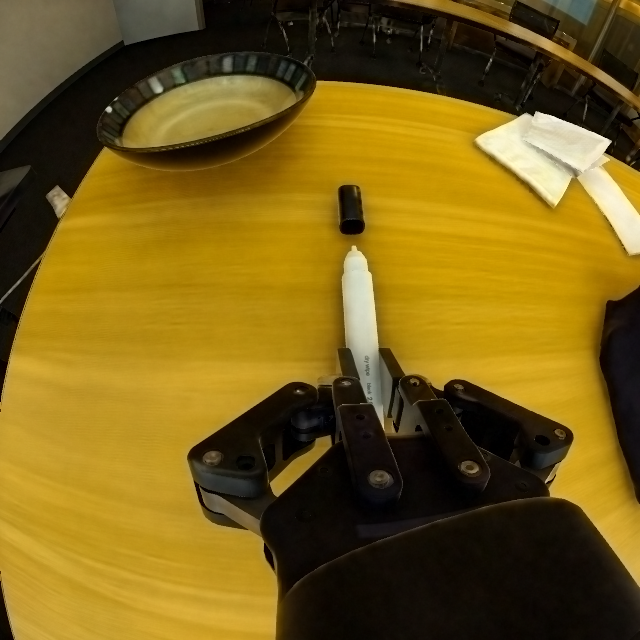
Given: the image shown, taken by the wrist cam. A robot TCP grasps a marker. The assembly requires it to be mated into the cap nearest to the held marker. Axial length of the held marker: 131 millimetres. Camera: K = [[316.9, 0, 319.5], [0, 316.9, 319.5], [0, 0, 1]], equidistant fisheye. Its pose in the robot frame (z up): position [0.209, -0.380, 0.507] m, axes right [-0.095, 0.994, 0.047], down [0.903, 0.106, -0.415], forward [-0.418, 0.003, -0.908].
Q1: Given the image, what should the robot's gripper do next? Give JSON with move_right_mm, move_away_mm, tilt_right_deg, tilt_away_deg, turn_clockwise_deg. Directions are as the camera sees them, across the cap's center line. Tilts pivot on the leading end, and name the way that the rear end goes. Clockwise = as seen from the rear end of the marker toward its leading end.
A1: {"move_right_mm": 0.1, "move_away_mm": 1.5, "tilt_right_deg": -1, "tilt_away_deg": 1, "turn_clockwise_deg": 0}
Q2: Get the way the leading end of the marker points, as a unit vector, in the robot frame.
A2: [-0.99, -0.11, -0.01]
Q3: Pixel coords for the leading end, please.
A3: x=353, y=246
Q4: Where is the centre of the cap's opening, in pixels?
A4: x=352, y=226
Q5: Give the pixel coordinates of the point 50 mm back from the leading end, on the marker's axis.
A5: x=359, y=314
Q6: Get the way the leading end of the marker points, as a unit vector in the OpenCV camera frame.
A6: [-0.02, -0.90, 0.43]
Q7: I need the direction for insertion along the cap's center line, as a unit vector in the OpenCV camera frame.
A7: [-0.01, -0.91, 0.41]
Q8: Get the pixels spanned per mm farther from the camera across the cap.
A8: 0.9
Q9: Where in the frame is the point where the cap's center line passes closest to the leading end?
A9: x=353, y=247
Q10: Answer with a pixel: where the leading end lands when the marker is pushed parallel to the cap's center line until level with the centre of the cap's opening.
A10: x=351, y=225
